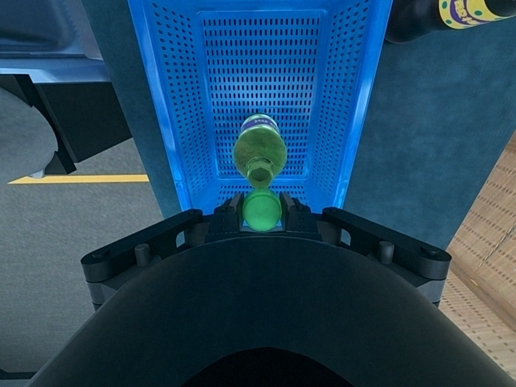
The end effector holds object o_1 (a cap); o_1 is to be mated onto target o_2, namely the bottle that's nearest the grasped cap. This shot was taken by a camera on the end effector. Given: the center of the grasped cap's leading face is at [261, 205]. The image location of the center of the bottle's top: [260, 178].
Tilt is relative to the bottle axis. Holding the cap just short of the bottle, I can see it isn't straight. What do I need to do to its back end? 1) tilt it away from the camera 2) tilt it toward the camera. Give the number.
1

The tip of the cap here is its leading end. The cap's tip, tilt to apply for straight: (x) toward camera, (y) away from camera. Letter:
x

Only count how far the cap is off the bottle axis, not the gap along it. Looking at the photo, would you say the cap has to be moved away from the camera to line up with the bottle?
No

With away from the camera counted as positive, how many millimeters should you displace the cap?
-7.3 mm

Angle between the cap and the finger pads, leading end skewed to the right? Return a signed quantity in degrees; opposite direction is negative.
-1

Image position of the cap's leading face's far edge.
[262, 222]

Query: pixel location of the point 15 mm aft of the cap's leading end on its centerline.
[262, 211]

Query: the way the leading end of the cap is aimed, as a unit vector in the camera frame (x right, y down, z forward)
[0.00, -0.27, 0.96]

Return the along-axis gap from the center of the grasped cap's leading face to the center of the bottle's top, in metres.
0.0357 m

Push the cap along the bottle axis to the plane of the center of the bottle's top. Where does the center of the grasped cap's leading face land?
[261, 184]

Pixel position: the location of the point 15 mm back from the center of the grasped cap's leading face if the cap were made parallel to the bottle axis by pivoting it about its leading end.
[262, 216]
